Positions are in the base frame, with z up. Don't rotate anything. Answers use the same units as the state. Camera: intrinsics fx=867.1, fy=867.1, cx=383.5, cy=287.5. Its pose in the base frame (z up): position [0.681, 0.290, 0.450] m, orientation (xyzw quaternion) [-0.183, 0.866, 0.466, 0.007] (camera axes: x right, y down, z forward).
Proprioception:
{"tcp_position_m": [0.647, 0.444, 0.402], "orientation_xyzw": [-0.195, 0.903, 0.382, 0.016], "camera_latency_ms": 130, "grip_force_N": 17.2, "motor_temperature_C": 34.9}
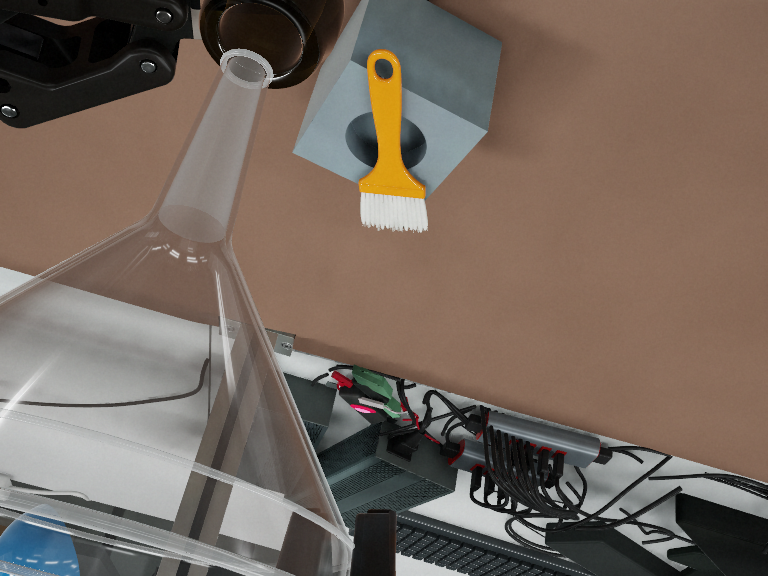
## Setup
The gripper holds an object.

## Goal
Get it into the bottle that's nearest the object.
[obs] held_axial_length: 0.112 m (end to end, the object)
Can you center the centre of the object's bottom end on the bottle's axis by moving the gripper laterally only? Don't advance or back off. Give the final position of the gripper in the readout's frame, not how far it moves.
[0.646, 0.441, 0.402]
